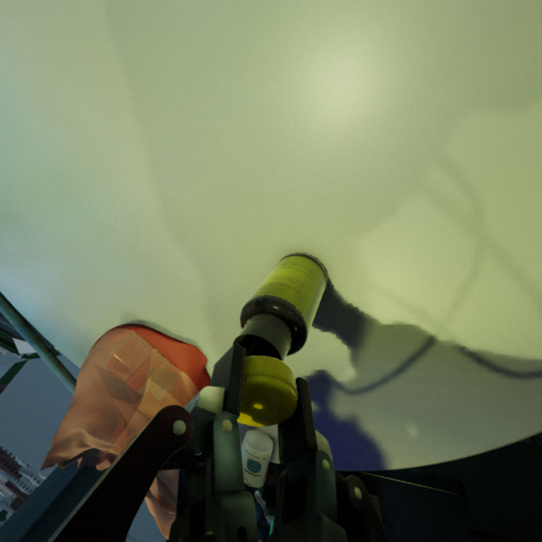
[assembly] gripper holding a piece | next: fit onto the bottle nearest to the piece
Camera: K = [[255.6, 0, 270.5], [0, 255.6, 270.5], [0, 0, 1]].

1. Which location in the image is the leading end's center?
(260, 379)

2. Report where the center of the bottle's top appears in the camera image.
(256, 355)

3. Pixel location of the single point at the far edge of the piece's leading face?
(250, 399)

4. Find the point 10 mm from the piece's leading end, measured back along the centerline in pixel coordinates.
(259, 396)

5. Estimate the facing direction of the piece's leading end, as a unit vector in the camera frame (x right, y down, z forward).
[0.02, -0.52, 0.86]

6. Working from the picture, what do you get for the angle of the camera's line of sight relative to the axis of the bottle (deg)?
52 degrees

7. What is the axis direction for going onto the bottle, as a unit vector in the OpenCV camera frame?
[0.34, -0.45, 0.82]

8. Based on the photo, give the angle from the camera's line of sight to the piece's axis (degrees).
54 degrees

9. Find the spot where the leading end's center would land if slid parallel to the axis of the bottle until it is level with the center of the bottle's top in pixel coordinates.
(267, 363)

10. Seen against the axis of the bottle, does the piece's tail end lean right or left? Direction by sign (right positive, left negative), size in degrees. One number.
19

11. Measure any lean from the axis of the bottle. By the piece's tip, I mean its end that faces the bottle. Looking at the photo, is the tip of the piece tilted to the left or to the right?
To the left.

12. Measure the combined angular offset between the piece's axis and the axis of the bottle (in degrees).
19 degrees
